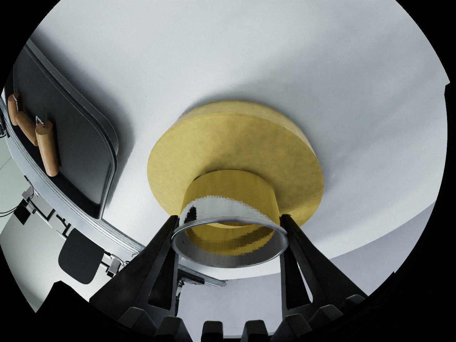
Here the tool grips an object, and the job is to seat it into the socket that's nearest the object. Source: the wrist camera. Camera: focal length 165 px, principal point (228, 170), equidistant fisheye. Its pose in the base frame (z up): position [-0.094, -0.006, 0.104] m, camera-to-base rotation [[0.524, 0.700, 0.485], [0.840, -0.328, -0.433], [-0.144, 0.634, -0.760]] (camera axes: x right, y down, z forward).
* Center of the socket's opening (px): (231, 203)
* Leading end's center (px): (229, 205)
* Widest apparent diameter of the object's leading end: 91 px
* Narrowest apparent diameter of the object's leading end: 59 px
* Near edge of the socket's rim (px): (236, 169)
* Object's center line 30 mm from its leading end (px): (229, 243)
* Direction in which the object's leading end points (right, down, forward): [0.00, -0.63, 0.77]
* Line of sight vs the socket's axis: 51 degrees
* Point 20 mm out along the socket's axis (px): (227, 225)
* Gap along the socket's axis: 5.4 mm
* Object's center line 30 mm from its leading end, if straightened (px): (222, 242)
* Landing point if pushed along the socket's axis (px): (230, 199)
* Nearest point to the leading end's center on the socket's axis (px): (230, 208)
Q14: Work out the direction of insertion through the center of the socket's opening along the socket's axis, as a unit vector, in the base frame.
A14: [0.00, 0.00, -1.00]
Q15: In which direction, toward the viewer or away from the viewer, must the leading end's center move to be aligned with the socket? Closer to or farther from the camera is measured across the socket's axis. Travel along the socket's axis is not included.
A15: Away
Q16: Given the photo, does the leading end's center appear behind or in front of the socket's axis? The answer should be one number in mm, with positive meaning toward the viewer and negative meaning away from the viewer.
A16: 3.9
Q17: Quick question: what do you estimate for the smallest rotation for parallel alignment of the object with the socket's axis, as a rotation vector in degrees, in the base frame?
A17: [7, -4, 0]
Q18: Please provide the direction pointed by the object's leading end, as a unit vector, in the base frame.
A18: [-0.07, -0.12, -0.99]
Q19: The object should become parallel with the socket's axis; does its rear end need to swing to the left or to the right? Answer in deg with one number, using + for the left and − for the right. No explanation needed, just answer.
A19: 8
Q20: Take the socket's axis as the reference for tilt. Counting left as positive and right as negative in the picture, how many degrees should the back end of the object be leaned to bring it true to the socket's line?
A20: 8°
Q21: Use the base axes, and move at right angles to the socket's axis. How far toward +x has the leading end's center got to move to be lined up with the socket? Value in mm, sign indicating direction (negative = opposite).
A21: 3.5
